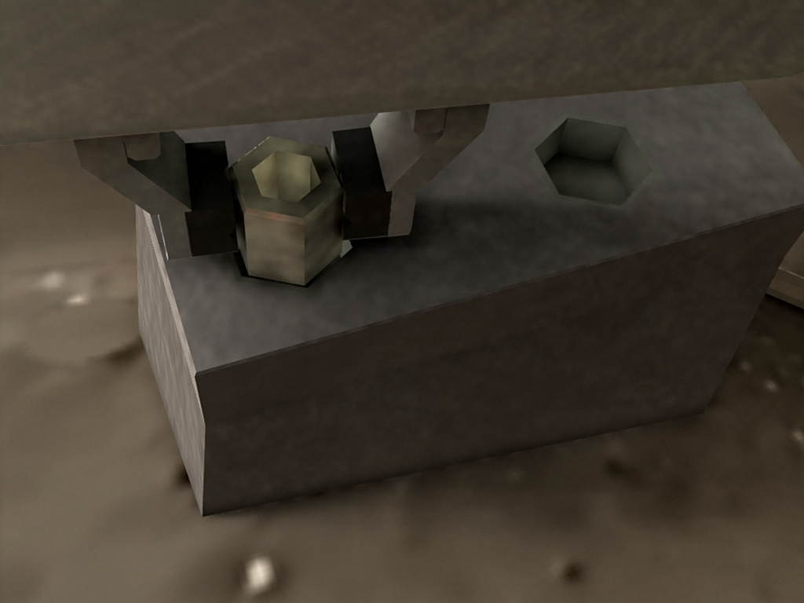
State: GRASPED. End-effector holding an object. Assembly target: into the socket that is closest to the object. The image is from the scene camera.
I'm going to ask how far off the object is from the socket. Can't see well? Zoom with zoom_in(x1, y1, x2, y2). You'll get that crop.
zoom_in(130, 110, 400, 380)
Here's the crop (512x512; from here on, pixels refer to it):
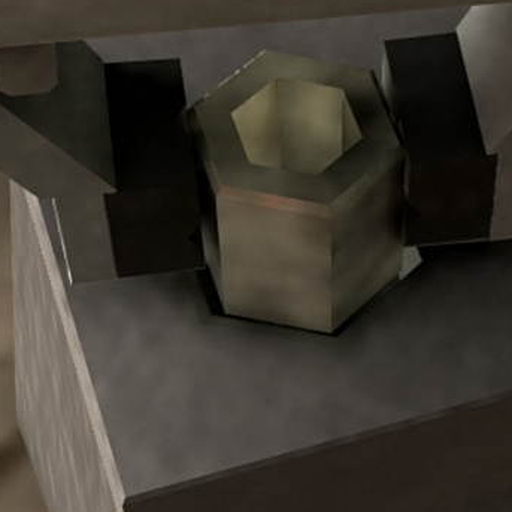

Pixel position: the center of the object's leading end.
(299, 250)

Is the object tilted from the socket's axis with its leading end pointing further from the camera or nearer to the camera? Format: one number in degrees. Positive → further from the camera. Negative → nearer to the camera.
-1.4

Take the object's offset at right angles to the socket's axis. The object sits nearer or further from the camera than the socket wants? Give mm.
Nearer, 2.0 mm.

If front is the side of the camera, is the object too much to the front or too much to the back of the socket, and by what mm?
Too much to the front, 2.0 mm.

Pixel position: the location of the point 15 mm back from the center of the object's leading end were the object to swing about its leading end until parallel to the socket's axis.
(296, 170)

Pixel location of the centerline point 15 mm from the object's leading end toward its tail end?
(297, 167)

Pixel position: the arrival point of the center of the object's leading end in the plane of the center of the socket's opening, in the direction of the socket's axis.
(299, 253)

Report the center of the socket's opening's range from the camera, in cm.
21.4 cm

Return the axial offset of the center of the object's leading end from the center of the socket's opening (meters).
0.0006 m

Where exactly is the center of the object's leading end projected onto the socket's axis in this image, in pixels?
(299, 236)

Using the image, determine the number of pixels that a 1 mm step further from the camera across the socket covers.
7.1

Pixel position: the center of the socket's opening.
(299, 239)

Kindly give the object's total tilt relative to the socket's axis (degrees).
1.4°
